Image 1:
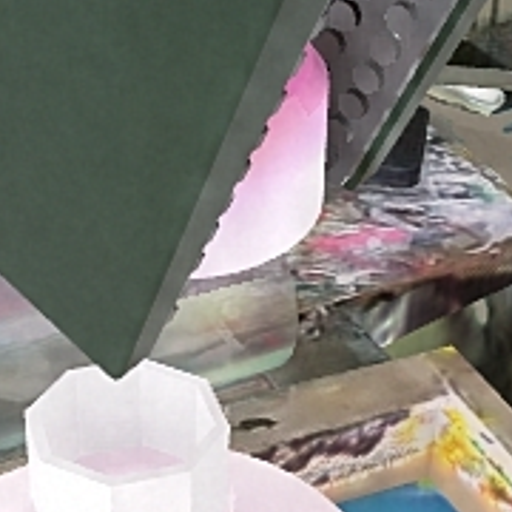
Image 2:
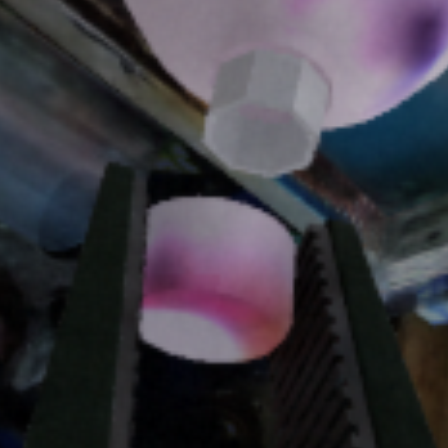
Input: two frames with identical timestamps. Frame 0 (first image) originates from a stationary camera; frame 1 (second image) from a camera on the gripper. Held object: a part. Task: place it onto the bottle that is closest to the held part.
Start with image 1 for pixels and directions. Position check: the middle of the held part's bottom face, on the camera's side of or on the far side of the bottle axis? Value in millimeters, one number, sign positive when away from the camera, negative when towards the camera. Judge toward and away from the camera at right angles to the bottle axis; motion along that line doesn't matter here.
0.4
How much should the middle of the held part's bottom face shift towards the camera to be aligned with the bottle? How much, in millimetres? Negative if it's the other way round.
0.4
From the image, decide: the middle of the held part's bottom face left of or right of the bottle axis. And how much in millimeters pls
Right, 6.4 mm
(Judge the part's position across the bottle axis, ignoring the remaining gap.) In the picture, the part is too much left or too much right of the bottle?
Too much right
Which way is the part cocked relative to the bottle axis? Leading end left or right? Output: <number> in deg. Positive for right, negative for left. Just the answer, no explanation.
2
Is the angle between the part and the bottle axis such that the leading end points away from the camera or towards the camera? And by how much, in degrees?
Away, 5°
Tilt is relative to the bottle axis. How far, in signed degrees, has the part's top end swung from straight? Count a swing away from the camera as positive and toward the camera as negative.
-5°
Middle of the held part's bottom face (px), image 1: (186, 196)
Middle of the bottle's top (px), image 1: (127, 418)
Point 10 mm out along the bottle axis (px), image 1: (125, 345)
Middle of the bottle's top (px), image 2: (259, 139)
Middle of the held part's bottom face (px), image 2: (213, 245)
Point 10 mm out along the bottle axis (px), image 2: (249, 182)
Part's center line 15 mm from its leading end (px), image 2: (204, 323)
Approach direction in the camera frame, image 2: [0.24, -0.85, 0.46]
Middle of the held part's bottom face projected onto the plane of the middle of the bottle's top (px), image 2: (244, 117)
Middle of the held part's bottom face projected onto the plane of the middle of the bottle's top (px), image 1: (185, 414)
